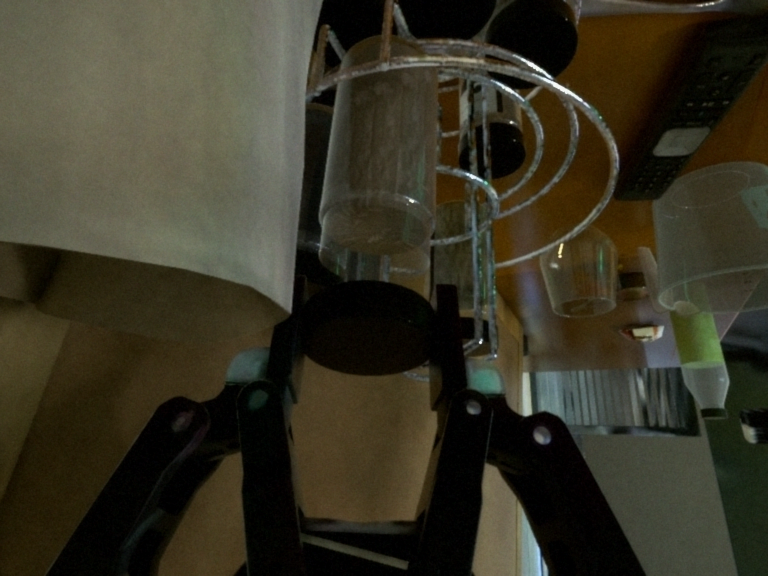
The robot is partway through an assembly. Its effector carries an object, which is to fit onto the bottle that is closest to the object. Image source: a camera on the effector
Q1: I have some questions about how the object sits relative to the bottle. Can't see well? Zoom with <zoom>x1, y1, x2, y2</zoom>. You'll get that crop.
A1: <zoom>240, 160, 460, 380</zoom>
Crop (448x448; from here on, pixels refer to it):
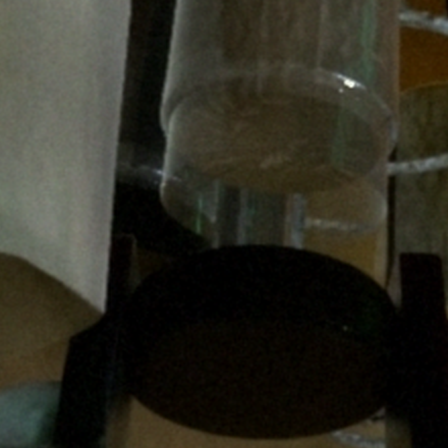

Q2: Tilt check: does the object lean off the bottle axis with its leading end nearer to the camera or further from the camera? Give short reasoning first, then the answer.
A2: Leading end at (263, 321)
10 mm back along its center line: (261, 373)
If it were straight, that would be at (258, 378)
The difference has a component of 3.4 px nearer to the camera
At about 1.53 px/mm, that's 3.4 / 1.53 = 2.2 mm
Its tail end leans asin(2.2 / 10) = 13° that way, so its leading end points further from the camera
Answer: further

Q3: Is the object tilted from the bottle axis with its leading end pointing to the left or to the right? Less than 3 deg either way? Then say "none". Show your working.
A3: Leading end at (263, 321)
10 mm back along its center line: (261, 373)
If it were straight, that would be at (258, 378)
The difference has a component of 1.8 px to the right
At about 6.07 px/mm, that's 1.8 / 6.07 = 0.3 mm
Its tail end leans asin(0.3 / 10) = 2° that way, so its leading end points to the left
Answer: none

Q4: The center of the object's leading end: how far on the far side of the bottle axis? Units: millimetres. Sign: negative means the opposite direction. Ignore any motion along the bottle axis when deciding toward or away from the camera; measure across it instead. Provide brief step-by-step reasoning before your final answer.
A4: Leading end at (263, 321), bottle at (278, 149)
Gap along the axis ≈ 31.7 mm
Pushed straight on, it lands at (275, 157)
Its miss has a component of 8.5 px further from the camera
Scale that way ≈ 2.69 px/mm
Offset = 8.5 / 2.69 = 3.2 mm
Answer: +3.2
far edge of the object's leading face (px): (259, 381)
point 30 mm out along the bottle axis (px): (266, 305)
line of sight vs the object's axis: 59 deg
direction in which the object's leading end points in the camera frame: [0.02, -0.82, 0.57]
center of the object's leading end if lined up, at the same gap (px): (265, 315)
